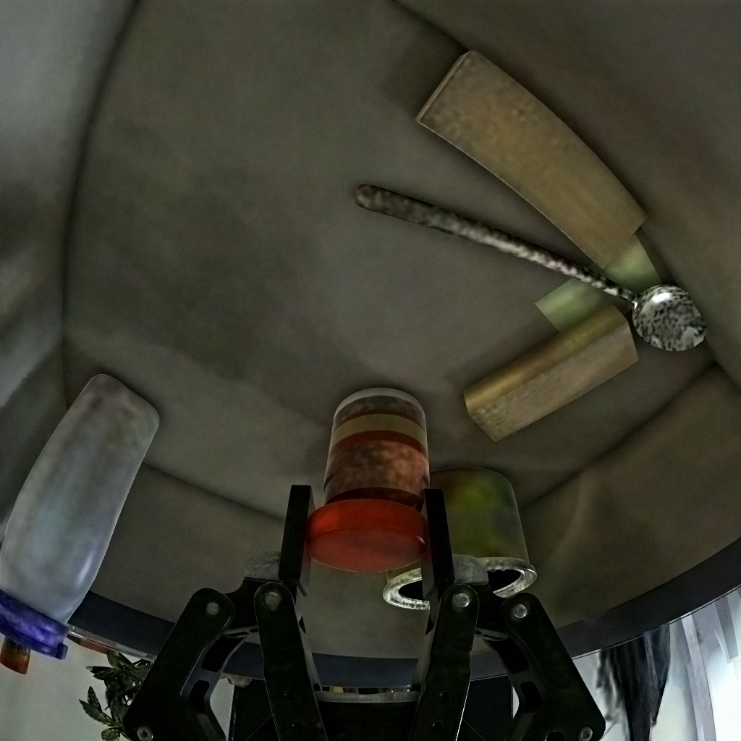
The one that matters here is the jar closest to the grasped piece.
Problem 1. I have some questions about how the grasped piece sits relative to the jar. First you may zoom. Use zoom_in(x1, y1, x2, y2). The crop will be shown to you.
zoom_in(260, 430, 460, 630)
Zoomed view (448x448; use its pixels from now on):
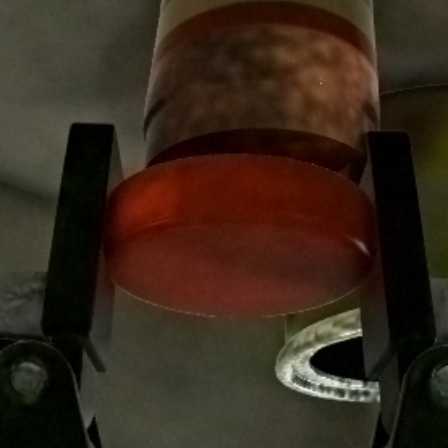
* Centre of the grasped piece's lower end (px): (239, 218)
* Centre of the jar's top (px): (258, 188)
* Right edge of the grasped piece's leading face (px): (373, 217)
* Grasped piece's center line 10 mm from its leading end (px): (237, 274)
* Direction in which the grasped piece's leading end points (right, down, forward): [0.01, -0.63, 0.77]
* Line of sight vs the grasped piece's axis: 64°
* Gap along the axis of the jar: 7.2 mm
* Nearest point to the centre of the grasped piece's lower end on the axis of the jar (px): (258, 225)
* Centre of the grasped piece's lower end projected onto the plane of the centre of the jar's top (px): (239, 180)
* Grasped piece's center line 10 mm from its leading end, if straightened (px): (238, 275)
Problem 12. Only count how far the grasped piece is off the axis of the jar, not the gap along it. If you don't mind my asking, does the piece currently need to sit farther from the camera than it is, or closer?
farther
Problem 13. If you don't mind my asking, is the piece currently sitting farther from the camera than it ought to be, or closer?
closer
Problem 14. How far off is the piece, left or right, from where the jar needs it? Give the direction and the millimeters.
3.1 mm left
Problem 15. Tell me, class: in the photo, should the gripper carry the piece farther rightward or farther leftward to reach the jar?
It should carry it farther rightward.
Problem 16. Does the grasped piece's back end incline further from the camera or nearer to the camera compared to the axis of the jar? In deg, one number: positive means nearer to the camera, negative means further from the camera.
1
